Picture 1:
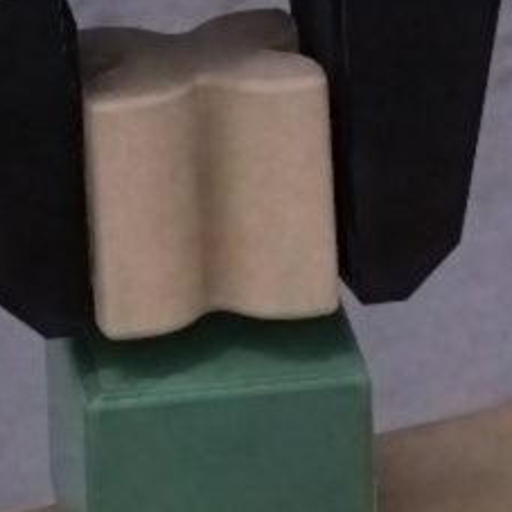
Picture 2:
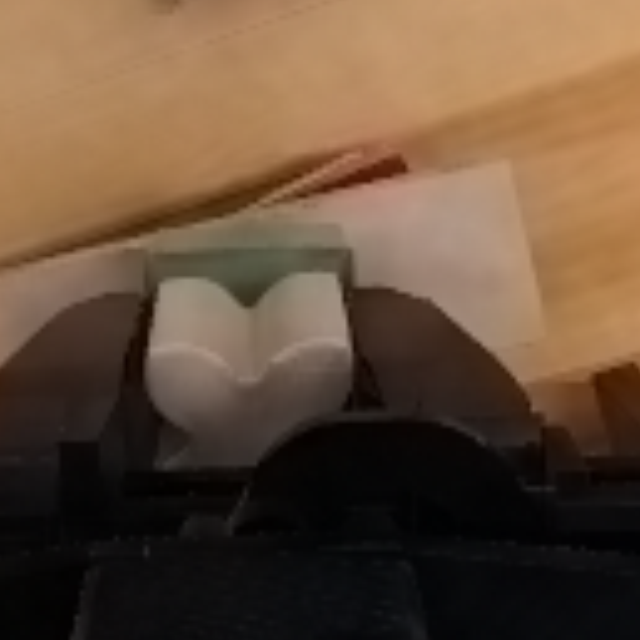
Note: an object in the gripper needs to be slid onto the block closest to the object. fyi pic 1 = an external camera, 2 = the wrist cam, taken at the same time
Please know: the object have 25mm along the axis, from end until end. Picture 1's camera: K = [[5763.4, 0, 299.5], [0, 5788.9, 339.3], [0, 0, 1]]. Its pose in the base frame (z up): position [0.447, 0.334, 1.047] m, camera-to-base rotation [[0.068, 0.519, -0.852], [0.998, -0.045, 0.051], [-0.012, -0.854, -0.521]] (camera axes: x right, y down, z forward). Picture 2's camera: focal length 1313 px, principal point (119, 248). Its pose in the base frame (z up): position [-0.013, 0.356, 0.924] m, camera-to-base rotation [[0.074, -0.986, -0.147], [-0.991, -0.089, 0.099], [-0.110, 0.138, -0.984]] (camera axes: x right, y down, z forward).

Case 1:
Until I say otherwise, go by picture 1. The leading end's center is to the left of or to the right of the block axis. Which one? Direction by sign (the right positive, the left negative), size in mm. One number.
+0.3
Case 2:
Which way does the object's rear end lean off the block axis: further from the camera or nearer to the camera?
further
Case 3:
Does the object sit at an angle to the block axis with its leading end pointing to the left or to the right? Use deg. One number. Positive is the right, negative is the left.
+2
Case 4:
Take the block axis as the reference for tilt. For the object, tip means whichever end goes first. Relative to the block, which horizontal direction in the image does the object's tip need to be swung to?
Left
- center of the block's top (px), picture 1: (202, 310)
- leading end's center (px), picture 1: (204, 289)
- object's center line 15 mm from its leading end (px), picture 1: (195, 148)
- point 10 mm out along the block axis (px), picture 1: (200, 224)
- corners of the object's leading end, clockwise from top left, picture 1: (68, 261), (301, 235), (346, 318), (103, 346)
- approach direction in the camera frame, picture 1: [0.01, 0.85, 0.52]
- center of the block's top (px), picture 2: (252, 352)
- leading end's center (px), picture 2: (250, 356)
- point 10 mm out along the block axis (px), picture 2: (251, 369)
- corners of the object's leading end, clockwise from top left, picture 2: (156, 273), (340, 268), (341, 437), (165, 439)
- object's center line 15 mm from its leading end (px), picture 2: (250, 403)
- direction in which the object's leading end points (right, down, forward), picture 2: [0.09, -0.31, 0.94]
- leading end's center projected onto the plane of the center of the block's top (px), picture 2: (250, 353)
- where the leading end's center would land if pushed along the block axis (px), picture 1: (205, 310)
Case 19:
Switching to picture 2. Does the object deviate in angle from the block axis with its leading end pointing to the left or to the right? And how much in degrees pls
1° left
